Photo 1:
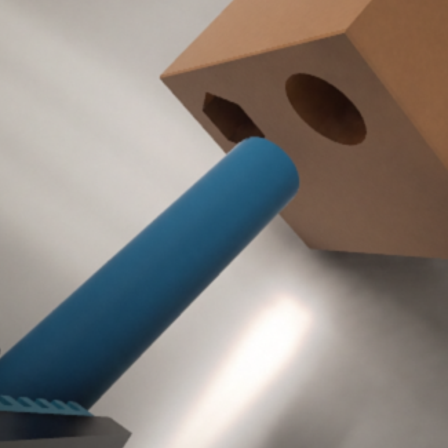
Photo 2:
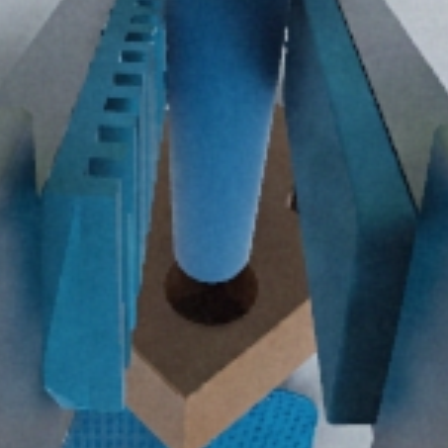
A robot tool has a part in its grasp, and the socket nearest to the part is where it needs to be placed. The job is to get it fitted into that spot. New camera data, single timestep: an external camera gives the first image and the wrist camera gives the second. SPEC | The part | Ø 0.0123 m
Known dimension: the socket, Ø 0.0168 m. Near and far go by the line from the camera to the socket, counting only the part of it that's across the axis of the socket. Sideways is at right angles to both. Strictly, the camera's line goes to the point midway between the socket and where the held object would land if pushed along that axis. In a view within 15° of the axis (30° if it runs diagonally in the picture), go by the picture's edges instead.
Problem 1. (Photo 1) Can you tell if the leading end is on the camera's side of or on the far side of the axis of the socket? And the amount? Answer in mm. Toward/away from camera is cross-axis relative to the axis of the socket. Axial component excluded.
4.0 mm to the camera's side

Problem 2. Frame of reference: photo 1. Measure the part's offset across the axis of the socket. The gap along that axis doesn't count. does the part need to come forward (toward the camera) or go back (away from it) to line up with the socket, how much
back, 4.0 mm

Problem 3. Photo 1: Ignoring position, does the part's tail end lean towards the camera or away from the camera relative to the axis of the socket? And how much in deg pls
14° towards

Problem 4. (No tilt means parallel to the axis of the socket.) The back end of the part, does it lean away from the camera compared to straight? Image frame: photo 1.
No
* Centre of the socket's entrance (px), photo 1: x=325, y=110
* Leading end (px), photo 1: x=268, y=168
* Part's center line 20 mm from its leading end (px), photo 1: x=190, y=244
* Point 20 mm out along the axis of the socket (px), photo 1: x=256, y=193
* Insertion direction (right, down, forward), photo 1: [0.55, -0.70, 0.45]
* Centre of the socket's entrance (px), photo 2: x=211, y=286
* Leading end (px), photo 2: x=211, y=248
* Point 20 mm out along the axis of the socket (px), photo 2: x=216, y=216
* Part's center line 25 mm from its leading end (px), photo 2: x=216, y=179
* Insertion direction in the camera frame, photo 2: [-0.04, 0.78, 0.62]
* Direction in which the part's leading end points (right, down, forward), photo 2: [-0.02, 0.59, 0.81]
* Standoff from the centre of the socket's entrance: 16.8 mm
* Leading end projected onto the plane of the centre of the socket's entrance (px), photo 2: x=208, y=304
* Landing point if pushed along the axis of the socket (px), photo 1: x=327, y=97
